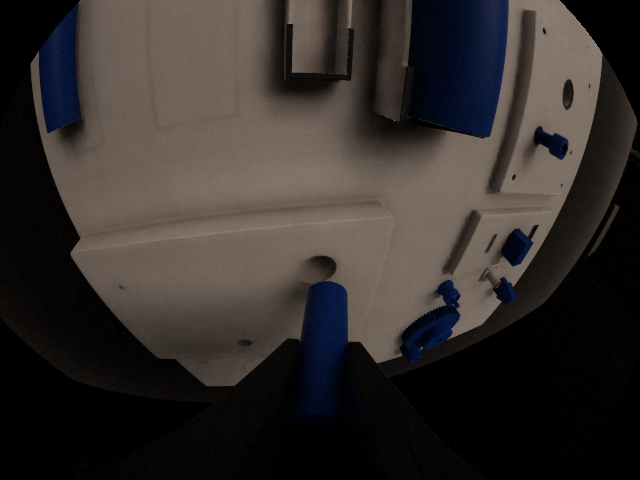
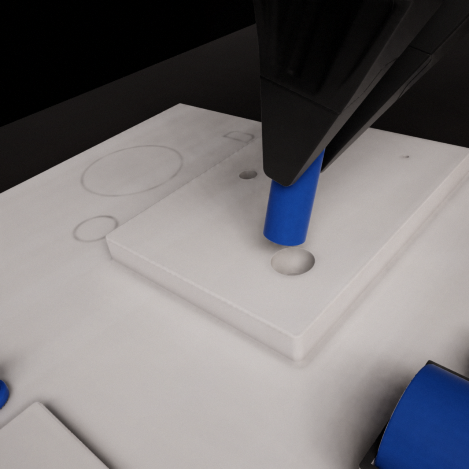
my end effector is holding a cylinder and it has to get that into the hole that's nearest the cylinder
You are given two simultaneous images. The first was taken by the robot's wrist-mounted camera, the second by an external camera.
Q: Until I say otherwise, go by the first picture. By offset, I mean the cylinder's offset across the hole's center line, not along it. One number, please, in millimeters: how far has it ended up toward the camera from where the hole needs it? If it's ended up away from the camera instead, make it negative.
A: -2.2 mm

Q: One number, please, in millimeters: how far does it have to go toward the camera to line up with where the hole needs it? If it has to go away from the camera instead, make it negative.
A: +2.2 mm

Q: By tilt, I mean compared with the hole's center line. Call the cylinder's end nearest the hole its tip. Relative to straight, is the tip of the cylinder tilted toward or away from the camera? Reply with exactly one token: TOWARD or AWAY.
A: AWAY

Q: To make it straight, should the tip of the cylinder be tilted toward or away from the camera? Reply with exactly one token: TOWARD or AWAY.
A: TOWARD

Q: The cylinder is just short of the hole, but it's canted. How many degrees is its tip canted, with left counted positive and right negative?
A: -15°

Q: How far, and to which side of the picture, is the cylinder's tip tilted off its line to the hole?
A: 15° to the right

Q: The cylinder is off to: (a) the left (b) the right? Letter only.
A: b

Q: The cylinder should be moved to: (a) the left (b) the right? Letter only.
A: a
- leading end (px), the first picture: [327, 294]
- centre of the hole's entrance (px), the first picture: [317, 270]
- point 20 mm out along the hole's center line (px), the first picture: [327, 308]
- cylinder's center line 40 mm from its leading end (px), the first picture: [320, 390]
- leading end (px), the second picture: [284, 236]
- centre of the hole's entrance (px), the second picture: [292, 260]
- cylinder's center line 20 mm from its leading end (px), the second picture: [293, 186]
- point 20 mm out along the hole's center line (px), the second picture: [289, 218]
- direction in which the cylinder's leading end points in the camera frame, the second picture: [-0.12, 0.89, 0.45]
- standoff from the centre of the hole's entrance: 12.1 mm
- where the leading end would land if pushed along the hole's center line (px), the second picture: [286, 261]
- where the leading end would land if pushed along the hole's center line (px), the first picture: [321, 272]
